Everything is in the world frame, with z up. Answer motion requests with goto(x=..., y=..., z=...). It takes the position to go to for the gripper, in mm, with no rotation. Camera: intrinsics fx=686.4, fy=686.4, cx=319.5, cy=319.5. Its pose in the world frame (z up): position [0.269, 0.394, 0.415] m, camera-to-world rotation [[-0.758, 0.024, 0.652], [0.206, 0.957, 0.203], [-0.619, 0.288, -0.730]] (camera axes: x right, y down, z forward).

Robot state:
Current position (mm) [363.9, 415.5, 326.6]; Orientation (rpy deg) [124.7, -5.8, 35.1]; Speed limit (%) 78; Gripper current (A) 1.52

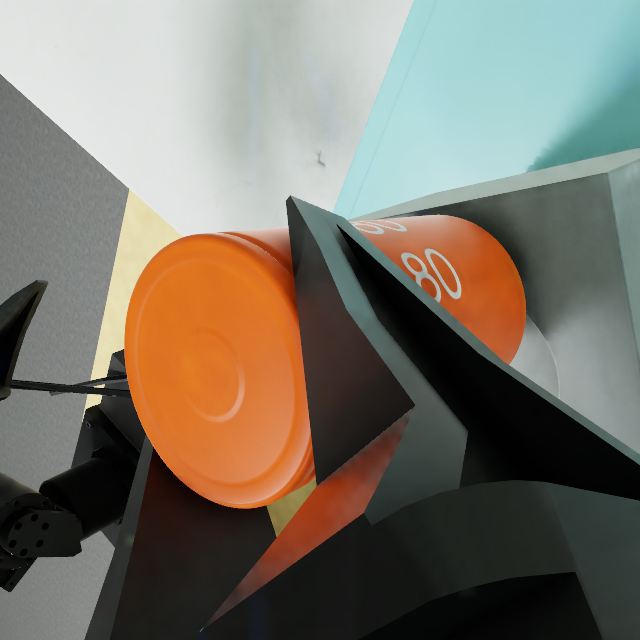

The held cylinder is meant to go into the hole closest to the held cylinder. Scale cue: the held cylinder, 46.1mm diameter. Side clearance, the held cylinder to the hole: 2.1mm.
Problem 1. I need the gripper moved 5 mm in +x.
goto(x=368.9, y=415.5, z=326.6)
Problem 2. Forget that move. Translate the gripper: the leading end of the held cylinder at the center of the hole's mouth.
goto(x=364.2, y=436.3, z=319.4)
